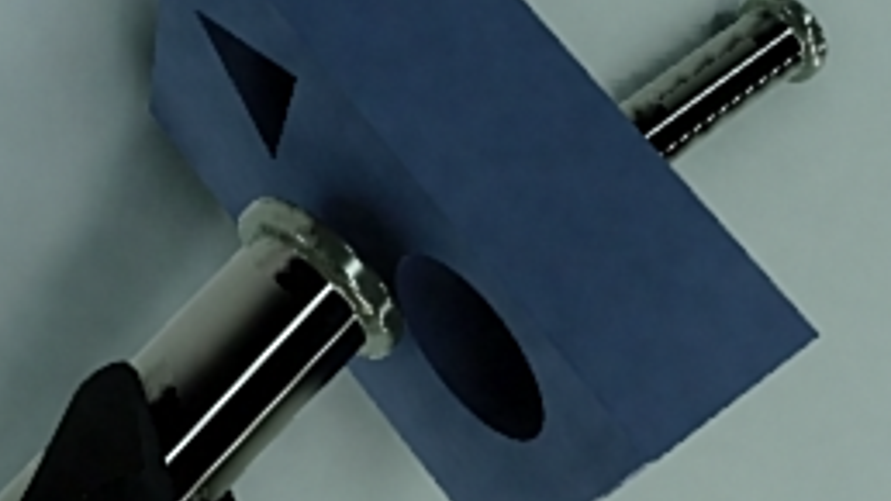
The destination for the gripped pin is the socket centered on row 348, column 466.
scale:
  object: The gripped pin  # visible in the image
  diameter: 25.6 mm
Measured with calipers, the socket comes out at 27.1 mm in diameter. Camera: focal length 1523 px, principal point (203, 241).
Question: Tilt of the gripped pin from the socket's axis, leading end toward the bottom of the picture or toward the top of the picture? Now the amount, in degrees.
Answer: Up, 12°
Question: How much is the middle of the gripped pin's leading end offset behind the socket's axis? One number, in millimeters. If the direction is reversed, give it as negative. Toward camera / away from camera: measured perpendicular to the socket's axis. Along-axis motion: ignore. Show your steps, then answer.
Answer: Leading end at (330, 267), socket at (466, 348)
Gap along the axis ≈ 5.6 mm
Pushed straight in, it lands at (364, 244)
Its miss has a component of 24.2 px away from the viewer
Scale that way ≈ 2.97 px/mm
Offset = 24.2 / 2.97 = 8.1 mm
Final answer: 8.1
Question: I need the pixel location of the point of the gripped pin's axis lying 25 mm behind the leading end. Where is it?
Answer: (197, 406)
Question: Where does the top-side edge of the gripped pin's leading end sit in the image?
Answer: (258, 197)
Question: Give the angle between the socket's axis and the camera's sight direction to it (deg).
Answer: 68°
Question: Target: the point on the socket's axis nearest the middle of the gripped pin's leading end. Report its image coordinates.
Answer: (431, 372)
